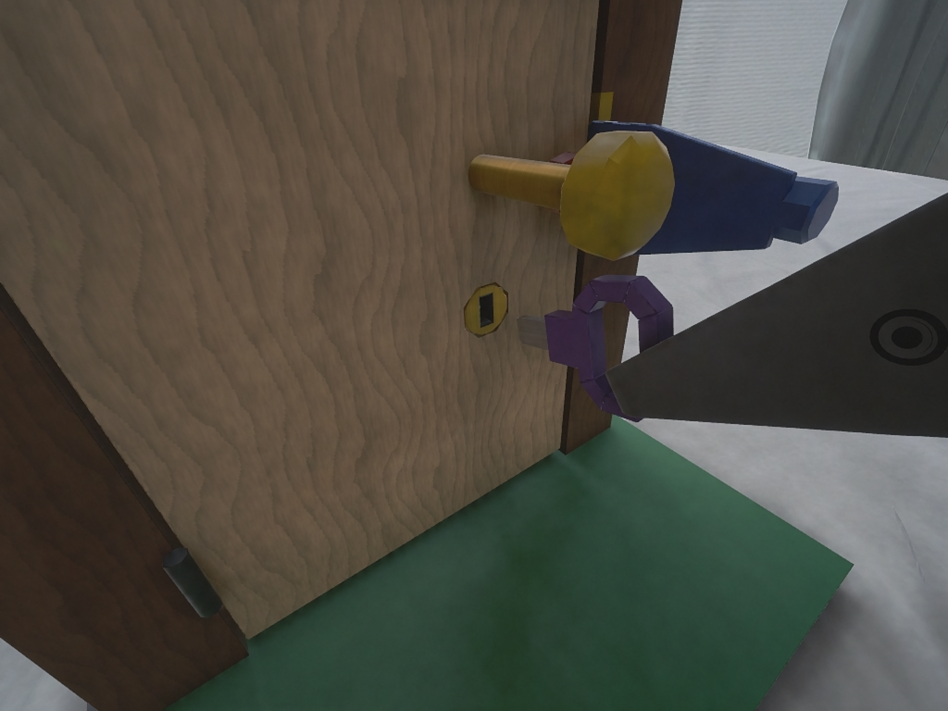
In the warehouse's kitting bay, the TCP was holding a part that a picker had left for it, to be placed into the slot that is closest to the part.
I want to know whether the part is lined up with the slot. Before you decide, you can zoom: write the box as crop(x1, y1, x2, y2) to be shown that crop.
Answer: crop(470, 240, 630, 400)
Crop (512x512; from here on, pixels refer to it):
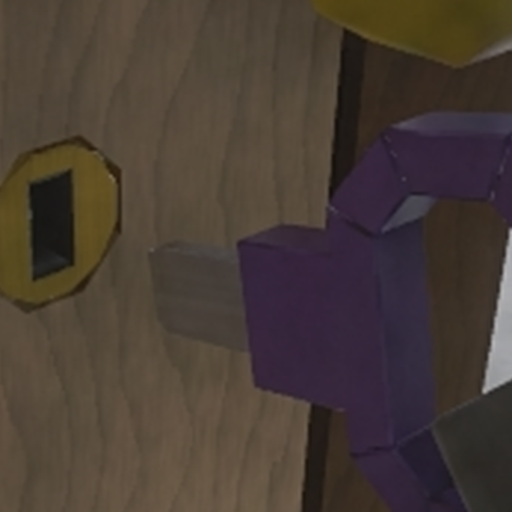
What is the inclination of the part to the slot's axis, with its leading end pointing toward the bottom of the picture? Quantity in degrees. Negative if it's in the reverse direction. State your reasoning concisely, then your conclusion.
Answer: Leading end at (156, 284)
30 mm back along its center line: (398, 331)
If it were straight, that would be at (390, 421)
The difference has a component of 80.3 px toward the top of the picture
At about 12.24 px/mm, that's 80.3 / 12.24 = 6.6 mm
Its back end leans asin(6.6 / 30) = 13° that way, so its leading end points toward the bottom of the picture
Answer: 13
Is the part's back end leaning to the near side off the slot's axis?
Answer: Yes
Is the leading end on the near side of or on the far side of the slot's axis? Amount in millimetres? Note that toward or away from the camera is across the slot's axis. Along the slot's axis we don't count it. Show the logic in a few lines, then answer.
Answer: Leading end at (156, 284), slot at (51, 225)
Gap along the axis ≈ 17.1 mm
Pushed straight in, it lands at (54, 223)
Its miss has a component of 1.3 px to the far side
Scale that way ≈ 6.67 px/mm
Offset = 1.3 / 6.67 = 0.2 mm
Answer: Far side, 0.2 mm
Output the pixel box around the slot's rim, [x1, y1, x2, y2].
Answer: [31, 174, 70, 273]
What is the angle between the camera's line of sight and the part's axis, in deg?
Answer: 42°
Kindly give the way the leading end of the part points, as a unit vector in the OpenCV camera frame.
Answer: [-0.57, -0.18, 0.80]
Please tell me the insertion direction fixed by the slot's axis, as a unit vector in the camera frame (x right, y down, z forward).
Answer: [-0.57, -0.43, 0.70]
